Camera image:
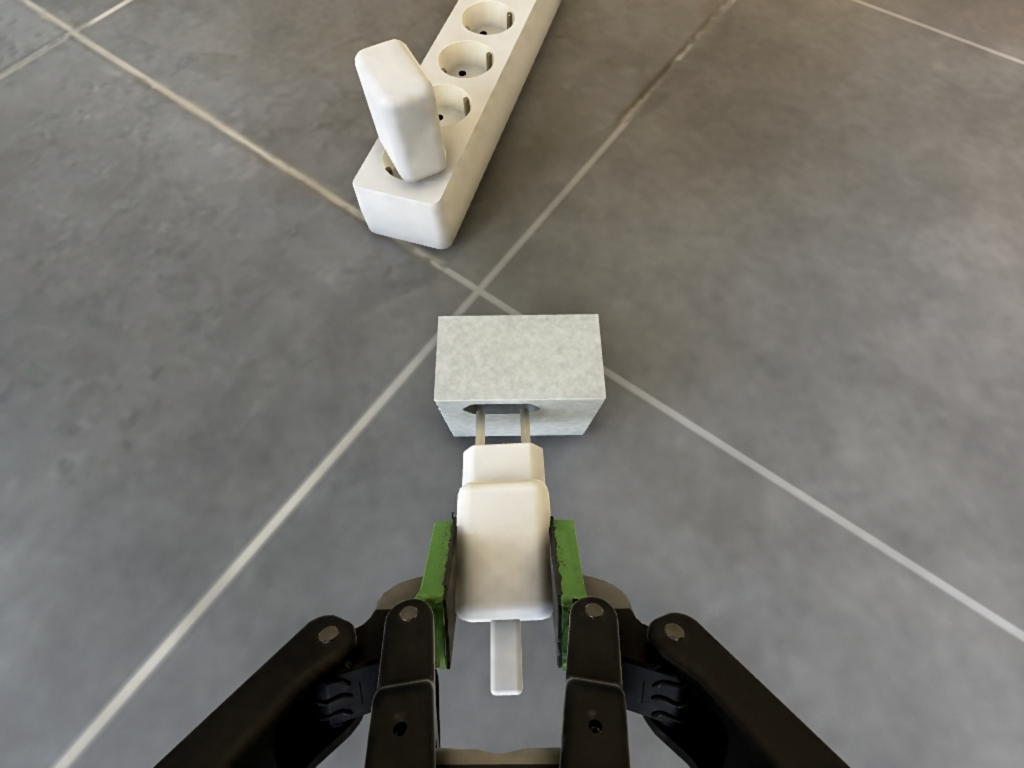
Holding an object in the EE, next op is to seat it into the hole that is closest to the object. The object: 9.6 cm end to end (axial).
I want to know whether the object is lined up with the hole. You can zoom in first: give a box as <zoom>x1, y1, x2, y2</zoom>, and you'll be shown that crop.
<zoom>200, 280, 670, 750</zoom>
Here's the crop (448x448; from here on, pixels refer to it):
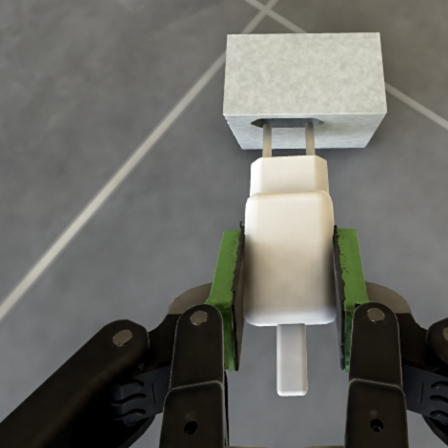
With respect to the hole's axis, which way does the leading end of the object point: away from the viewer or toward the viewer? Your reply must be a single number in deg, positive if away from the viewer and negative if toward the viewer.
12
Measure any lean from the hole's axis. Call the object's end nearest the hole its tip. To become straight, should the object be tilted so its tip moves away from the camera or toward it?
It should be tilted so its tip moves toward the camera.
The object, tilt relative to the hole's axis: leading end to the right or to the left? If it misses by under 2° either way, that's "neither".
neither
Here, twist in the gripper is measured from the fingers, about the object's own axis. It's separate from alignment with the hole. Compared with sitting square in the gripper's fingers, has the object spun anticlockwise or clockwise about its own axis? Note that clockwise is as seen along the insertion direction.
Anticlockwise
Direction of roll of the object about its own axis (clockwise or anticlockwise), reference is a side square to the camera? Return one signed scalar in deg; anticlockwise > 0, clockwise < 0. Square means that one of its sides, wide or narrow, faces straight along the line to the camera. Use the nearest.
4
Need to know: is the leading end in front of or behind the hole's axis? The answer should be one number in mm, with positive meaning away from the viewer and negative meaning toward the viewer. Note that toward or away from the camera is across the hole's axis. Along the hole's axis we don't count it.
0.2
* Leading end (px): (288, 125)
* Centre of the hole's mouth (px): (287, 123)
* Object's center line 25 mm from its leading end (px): (289, 179)
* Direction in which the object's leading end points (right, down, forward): [-0.03, -0.85, 0.53]
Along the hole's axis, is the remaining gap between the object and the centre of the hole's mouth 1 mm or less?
Yes
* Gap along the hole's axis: 0.9 mm
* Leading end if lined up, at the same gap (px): (287, 124)
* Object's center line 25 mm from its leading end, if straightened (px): (288, 182)
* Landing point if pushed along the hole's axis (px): (288, 123)
